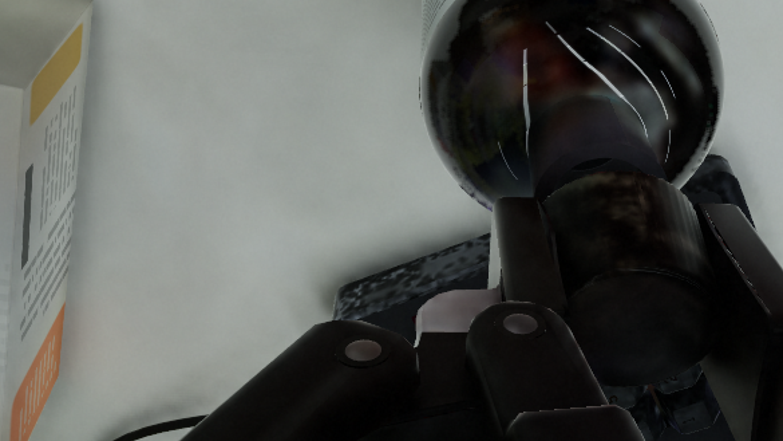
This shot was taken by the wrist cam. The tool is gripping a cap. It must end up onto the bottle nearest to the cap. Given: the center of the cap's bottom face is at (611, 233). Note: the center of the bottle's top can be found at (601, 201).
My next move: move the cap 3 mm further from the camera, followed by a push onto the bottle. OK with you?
Not yet. That move goes the wrong way. Tilt the cap's back end 2° to the right and 9° nearer to the camera, pivoting on its leading end. Move the cap 3 mm nearer to the camera. Then slide it straight on.
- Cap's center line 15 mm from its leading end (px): (626, 305)
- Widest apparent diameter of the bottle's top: 137 px
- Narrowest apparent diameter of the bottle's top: 113 px
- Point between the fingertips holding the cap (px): (608, 251)
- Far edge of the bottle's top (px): (616, 255)
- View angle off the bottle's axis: 35°
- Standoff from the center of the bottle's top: 5 mm
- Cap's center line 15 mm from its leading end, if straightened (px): (627, 293)
